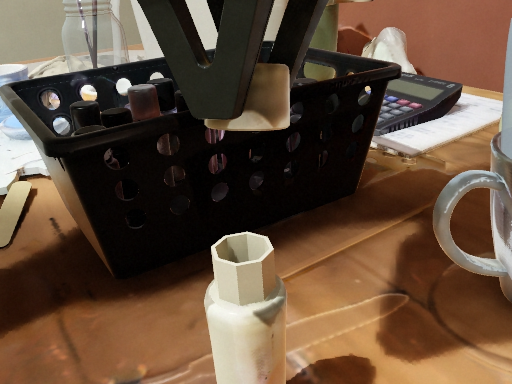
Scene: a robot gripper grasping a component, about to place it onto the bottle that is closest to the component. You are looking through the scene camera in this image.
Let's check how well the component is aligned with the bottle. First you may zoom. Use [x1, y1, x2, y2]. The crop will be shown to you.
[130, 40, 430, 340]
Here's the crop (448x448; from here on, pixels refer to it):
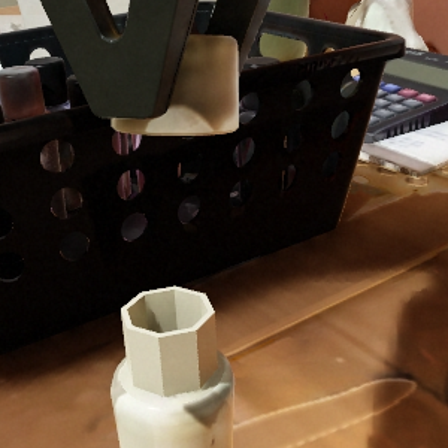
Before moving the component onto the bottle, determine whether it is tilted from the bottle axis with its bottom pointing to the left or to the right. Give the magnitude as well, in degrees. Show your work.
Bottom at (175, 131)
10 mm back along its center line: (175, 83)
If it were straight, that would be at (172, 85)
The difference has a component of 3.5 px to the right
At about 4.77 px/mm, that's 3.5 / 4.77 = 0.7 mm
Its upper end leans asin(0.7 / 10) = 4° that way, so its bottom points to the left
Final answer: 4 degrees left
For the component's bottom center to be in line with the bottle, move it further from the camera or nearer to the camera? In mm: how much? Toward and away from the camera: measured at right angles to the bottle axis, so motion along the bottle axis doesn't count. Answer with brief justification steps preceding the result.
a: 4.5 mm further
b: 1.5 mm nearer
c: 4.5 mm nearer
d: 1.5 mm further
Bottom at (175, 131), bottle at (167, 310)
Gap along the axis ≈ 43.5 mm
Pushed straight on, it lands at (187, 305)
Its miss has a component of 3.3 px further from the camera
Scale that way ≈ 2.21 px/mm
Offset = 3.3 / 2.21 = 1.5 mm
Final answer: b
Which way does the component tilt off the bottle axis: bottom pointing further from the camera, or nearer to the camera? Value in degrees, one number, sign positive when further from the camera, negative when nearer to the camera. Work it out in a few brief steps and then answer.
Bottom at (175, 131)
10 mm back along its center line: (175, 83)
If it were straight, that would be at (172, 85)
The difference has a component of 2.9 px further from the camera
At about 1.22 px/mm, that's 2.9 / 1.22 = 2.4 mm
Its upper end leans asin(2.4 / 10) = 14° that way, so its bottom points nearer to the camera
Final answer: -14
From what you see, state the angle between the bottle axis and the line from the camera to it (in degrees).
58
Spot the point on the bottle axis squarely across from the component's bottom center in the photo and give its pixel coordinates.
(152, 135)
